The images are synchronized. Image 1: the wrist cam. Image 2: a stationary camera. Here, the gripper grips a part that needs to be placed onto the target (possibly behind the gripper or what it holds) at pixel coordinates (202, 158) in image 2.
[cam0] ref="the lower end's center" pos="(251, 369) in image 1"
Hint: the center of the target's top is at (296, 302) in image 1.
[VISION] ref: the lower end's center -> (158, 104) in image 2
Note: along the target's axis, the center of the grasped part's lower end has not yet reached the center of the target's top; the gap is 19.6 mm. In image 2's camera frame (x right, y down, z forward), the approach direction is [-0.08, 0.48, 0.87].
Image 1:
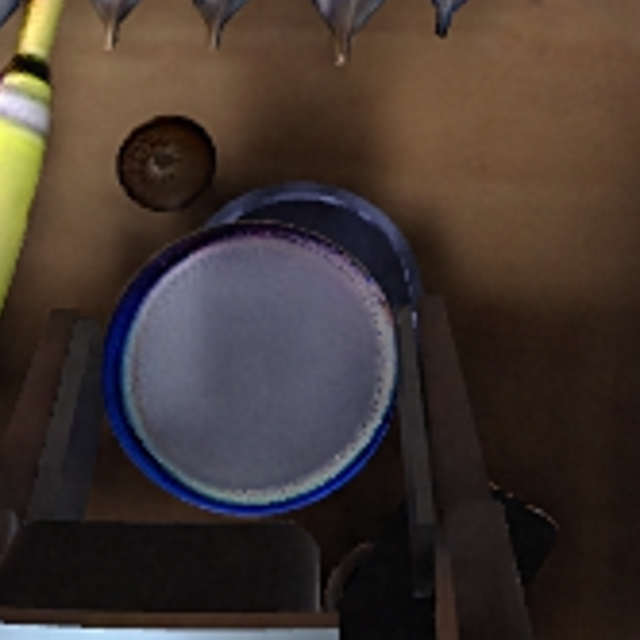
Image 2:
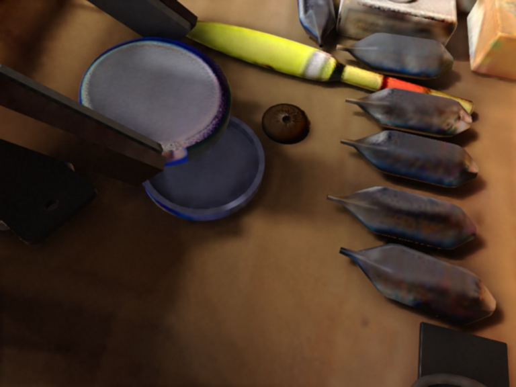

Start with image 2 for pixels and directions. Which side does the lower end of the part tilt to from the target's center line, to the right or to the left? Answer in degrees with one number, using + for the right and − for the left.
-3.9
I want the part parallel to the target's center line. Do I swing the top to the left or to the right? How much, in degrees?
3.9° left
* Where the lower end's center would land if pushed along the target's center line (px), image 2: (165, 140)
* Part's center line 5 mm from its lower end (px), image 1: (248, 362)
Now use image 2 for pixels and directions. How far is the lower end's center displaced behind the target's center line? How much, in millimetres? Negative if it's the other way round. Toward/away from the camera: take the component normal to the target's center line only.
9.3
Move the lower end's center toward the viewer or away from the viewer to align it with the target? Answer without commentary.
Toward
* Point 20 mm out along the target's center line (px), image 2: (200, 122)
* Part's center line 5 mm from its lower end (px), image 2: (157, 93)
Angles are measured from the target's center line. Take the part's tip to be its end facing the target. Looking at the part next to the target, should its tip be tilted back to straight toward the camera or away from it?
Its tip should be tilted back toward the camera.
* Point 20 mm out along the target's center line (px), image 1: (284, 277)
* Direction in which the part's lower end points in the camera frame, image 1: [0.11, 0.46, 0.88]
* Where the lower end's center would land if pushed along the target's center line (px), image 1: (265, 384)
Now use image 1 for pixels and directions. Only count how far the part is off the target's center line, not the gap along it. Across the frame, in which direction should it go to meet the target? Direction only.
right
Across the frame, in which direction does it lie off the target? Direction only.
left
